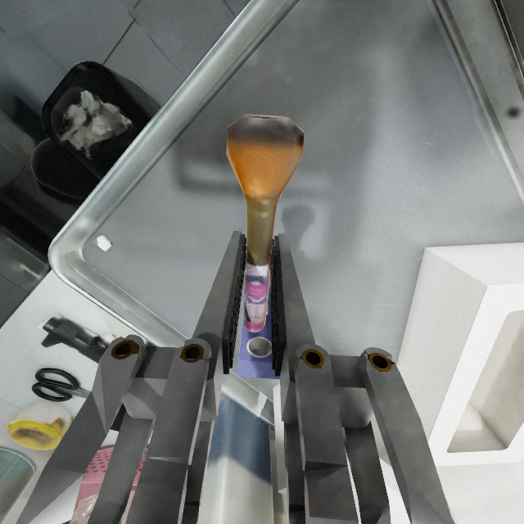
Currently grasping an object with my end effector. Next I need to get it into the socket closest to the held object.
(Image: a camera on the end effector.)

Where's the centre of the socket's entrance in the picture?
(259, 346)
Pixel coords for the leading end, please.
(254, 326)
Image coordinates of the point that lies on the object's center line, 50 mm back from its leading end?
(256, 282)
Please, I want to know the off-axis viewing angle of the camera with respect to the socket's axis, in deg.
29°
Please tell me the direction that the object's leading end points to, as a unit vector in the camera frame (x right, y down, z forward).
[-0.06, 0.73, 0.68]
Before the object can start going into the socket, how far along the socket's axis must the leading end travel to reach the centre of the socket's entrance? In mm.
25.7 mm
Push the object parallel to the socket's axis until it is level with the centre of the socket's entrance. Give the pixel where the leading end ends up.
(251, 343)
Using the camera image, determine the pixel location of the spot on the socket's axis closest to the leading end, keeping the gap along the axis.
(263, 329)
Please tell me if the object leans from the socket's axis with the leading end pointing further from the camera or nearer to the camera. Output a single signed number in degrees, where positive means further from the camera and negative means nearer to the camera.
+1
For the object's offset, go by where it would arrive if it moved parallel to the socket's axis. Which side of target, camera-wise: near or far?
Far.
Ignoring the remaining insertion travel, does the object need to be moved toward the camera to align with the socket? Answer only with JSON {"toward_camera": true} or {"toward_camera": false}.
{"toward_camera": true}
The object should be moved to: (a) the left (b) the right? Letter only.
b
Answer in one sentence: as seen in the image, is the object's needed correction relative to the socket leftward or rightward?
Its needed correction is rightward.
